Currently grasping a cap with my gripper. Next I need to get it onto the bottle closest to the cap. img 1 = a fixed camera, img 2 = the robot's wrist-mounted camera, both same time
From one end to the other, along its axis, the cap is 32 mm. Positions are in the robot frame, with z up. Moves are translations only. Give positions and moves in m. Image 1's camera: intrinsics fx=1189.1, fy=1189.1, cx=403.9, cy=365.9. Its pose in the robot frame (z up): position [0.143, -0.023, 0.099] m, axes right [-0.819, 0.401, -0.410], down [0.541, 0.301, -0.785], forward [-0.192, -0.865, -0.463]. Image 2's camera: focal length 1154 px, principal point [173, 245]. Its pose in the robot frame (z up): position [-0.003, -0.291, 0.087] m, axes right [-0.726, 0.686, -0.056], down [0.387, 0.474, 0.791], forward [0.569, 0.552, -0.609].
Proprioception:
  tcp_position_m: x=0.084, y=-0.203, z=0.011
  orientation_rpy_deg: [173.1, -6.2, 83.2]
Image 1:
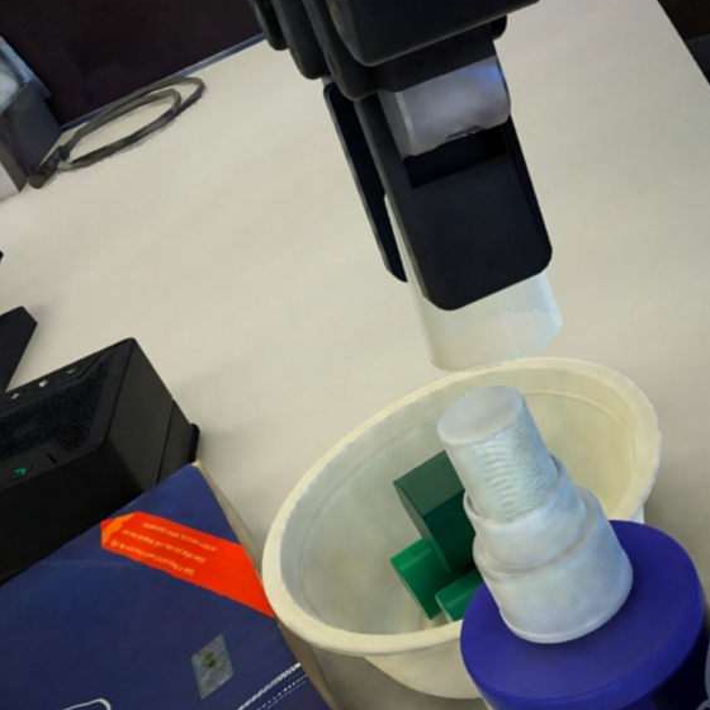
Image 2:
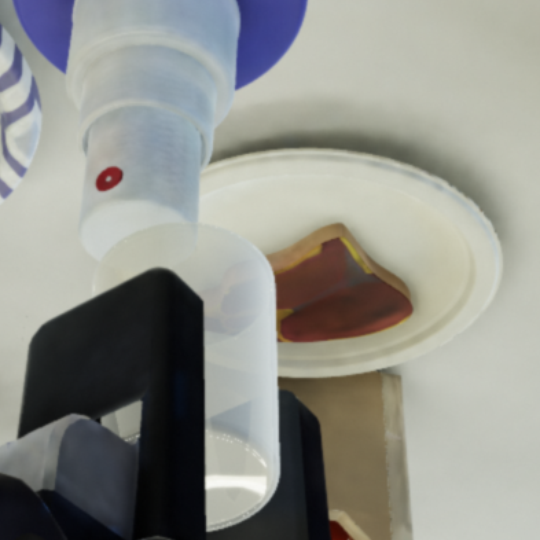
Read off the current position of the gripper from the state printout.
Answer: x=0.084, y=-0.203, z=0.011
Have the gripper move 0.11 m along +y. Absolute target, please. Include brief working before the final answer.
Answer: Now at x=0.084, y=-0.203, z=0.011
Move by x=0.000, y=0.110, z=0.000
x: 0.084 + 0.000 = 0.084
y: -0.203 + 0.110 = -0.093
z: 0.011 + 0.000 = 0.011
So: x=0.084, y=-0.093, z=0.011
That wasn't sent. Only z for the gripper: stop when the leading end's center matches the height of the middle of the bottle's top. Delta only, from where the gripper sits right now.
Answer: x=0.000, y=0.000, z=-0.012
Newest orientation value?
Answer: [173.1, -6.2, 83.2]
